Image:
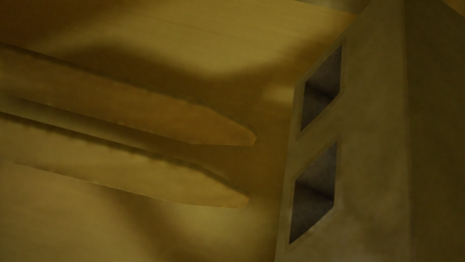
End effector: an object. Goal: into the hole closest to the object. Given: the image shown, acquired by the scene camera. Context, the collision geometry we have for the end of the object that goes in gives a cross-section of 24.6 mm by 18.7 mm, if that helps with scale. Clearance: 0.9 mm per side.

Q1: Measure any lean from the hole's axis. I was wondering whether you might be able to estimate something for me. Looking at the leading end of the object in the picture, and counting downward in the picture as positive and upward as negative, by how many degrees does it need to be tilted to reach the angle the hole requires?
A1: +13°

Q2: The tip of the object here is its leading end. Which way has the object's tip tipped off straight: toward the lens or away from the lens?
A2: Toward the lens, by 7°.

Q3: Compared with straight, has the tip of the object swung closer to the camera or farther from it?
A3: closer

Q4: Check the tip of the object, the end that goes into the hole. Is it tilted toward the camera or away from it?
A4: Toward the camera

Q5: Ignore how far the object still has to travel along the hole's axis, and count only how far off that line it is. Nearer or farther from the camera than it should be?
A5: farther

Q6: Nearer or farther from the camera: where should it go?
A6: nearer
